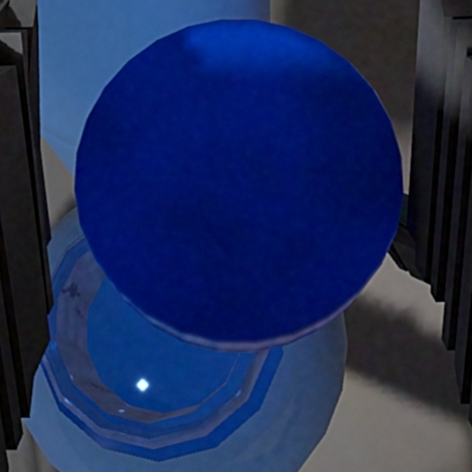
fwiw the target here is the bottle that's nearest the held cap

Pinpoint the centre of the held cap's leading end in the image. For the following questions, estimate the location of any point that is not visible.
(237, 197)

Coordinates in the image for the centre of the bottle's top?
(150, 319)

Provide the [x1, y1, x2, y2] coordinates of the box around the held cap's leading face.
[88, 56, 386, 352]

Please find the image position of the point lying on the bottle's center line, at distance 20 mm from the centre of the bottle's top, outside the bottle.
(132, 308)

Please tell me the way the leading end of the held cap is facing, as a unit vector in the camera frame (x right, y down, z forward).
[0.04, 0.31, 0.95]

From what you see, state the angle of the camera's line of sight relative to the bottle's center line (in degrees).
5

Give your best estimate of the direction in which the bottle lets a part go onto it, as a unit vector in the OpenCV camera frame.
[0.03, 0.30, 0.95]

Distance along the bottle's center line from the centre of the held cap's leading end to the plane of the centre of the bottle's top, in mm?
Unclear from nearly end-on: probably 13 to 24 mm. A look from the side would settle it.

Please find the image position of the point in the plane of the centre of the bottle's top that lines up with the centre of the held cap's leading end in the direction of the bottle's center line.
(235, 220)

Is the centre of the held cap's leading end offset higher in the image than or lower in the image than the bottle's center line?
Higher

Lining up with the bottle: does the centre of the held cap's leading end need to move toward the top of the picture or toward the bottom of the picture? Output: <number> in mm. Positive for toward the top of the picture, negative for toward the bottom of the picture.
-10.8

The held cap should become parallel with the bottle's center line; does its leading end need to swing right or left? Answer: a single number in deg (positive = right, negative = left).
0

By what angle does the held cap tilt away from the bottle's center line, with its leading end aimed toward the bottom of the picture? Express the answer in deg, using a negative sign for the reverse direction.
0
